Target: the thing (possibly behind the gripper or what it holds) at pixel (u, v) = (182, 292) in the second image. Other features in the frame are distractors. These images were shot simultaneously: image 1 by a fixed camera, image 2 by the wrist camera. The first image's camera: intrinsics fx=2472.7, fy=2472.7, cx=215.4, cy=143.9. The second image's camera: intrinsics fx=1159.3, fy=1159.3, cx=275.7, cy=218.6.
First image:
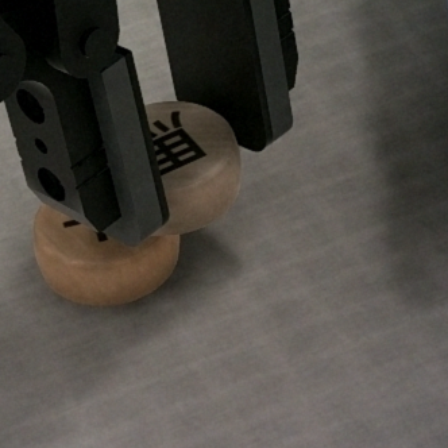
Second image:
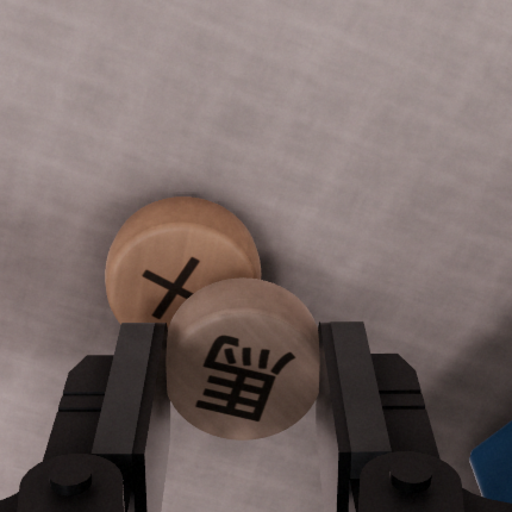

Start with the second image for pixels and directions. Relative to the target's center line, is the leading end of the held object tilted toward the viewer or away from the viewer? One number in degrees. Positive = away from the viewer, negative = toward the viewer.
1

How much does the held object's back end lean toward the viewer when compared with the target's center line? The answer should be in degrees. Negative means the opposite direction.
1
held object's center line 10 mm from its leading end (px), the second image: x=243, y=377
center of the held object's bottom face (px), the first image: x=170, y=190
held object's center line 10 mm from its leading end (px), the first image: x=163, y=146

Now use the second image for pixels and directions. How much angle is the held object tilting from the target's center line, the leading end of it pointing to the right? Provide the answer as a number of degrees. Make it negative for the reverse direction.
0
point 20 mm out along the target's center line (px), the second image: x=176, y=364
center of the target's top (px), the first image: x=102, y=215
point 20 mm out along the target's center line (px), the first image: x=87, y=127
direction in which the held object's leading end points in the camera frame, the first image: [0.11, 0.76, 0.64]
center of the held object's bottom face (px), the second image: x=243, y=341
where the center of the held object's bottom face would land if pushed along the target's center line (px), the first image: x=172, y=203
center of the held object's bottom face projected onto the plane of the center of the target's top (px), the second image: x=243, y=330

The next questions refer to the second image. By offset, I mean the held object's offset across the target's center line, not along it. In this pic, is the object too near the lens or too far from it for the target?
Too far

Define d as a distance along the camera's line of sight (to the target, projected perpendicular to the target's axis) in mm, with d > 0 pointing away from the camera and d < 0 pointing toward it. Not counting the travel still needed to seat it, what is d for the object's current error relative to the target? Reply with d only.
7.0
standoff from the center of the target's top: 3.0 mm
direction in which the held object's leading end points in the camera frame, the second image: [-0.03, -0.46, 0.89]
